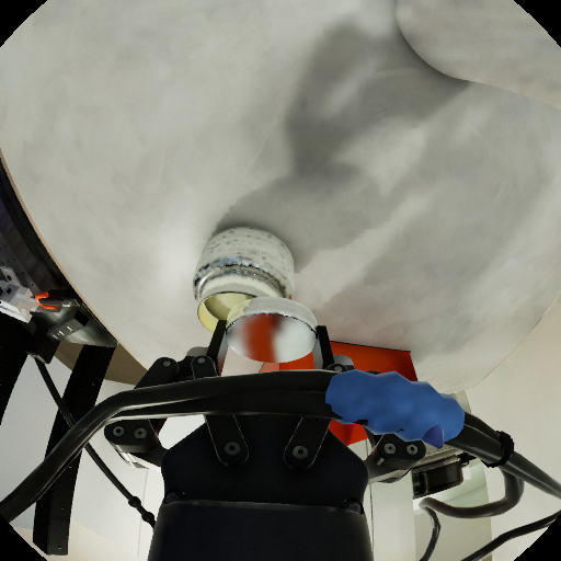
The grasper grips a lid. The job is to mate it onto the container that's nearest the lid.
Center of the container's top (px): (237,320)
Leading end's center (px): (271,326)
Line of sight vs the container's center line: 54.2 degrees
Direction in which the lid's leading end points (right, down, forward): [0.03, -0.69, 0.72]
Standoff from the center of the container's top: 1.4 mm
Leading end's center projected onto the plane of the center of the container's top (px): (271,324)
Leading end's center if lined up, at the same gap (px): (237,322)

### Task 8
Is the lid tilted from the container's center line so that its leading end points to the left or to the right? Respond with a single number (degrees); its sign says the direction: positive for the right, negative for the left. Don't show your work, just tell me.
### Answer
0.6

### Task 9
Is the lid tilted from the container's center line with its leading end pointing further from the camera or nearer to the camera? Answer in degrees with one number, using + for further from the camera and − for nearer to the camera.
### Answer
0.4

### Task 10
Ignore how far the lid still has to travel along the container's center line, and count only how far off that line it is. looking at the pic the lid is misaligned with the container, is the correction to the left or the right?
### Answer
to the left
